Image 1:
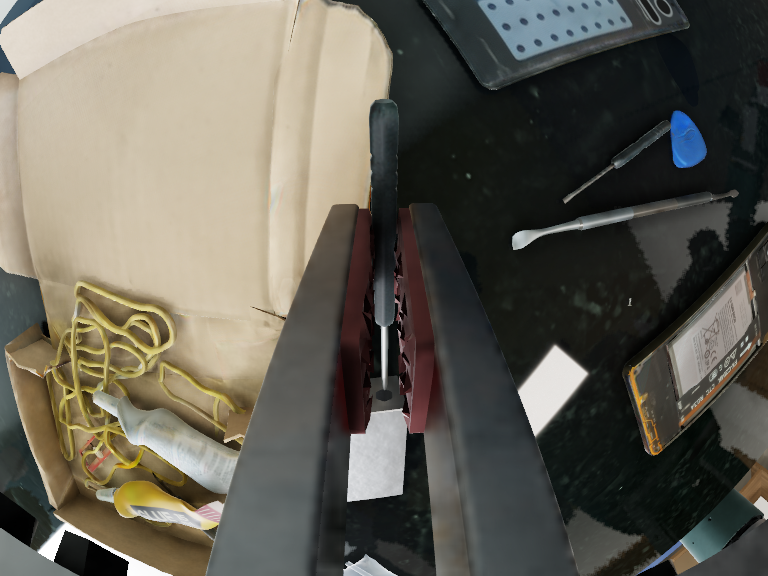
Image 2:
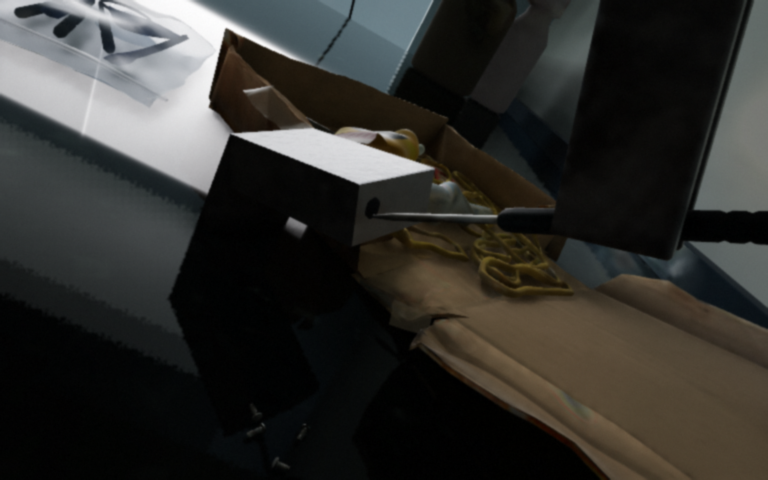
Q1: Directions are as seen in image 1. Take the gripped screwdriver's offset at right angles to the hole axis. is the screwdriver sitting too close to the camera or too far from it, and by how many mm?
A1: too far from the camera, 2 mm
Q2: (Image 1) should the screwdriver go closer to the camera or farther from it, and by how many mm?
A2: closer to the camera, 2 mm
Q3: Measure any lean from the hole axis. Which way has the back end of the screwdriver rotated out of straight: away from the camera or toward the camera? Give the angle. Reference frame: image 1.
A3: Toward the camera, 17.6°
